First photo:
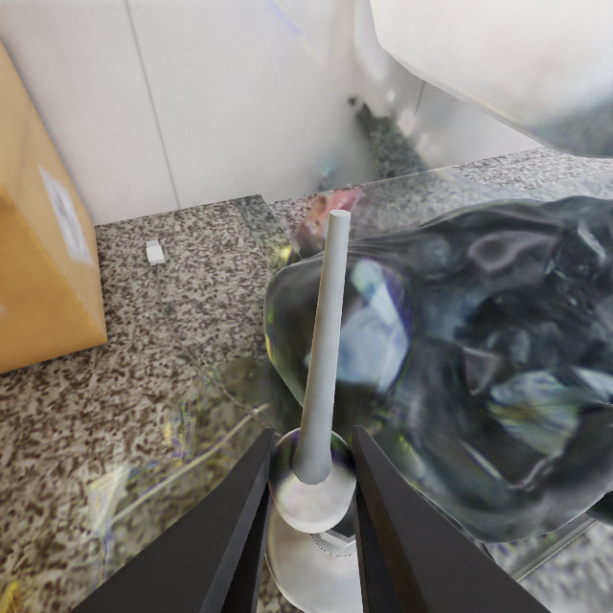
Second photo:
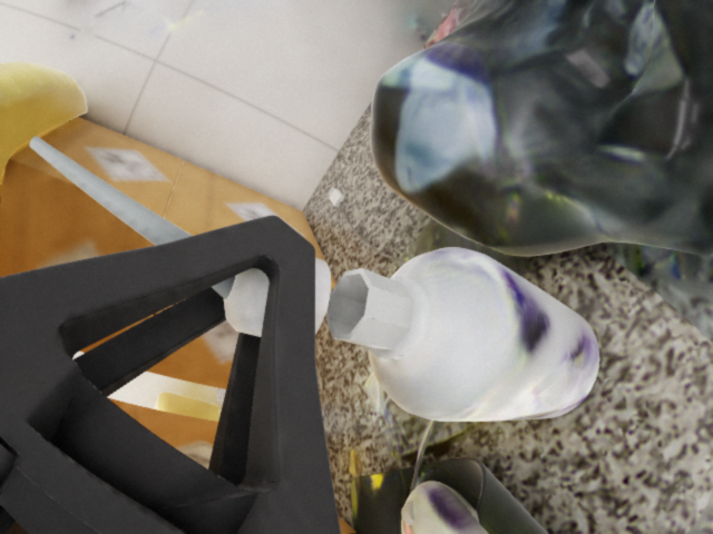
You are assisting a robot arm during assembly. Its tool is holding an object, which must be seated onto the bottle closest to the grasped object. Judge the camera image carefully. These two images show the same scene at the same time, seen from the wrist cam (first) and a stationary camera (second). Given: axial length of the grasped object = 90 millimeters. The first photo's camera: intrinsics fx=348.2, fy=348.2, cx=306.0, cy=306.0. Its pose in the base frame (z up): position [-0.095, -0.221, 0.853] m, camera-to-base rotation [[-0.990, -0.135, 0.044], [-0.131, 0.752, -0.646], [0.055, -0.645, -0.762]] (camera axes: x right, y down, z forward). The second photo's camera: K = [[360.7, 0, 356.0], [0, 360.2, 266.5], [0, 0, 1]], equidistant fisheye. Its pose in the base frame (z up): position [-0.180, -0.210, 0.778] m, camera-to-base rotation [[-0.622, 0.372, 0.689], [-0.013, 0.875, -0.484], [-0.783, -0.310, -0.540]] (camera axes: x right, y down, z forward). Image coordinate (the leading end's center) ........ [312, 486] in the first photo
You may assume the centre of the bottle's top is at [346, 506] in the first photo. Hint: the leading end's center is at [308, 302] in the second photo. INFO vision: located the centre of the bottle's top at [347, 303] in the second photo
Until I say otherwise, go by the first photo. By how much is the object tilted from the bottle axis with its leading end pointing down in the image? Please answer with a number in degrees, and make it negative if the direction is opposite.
1

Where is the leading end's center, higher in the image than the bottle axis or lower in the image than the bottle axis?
Higher

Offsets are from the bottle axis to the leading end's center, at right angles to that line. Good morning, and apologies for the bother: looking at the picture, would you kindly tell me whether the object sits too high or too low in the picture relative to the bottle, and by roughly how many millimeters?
Too high, by 4 mm

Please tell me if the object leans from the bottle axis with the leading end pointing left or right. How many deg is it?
Right, 4°
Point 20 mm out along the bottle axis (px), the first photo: [356, 491]
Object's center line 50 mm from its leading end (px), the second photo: [130, 248]
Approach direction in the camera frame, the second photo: [0.78, 0.31, 0.54]
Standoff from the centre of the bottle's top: 5 mm
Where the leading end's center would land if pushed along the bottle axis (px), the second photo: [322, 306]
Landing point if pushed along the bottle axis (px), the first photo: [311, 490]

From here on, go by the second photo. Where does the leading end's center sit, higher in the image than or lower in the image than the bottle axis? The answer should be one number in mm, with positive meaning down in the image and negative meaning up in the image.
3

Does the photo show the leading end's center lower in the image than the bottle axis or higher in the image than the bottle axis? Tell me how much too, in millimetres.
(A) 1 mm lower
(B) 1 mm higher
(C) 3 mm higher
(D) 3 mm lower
D
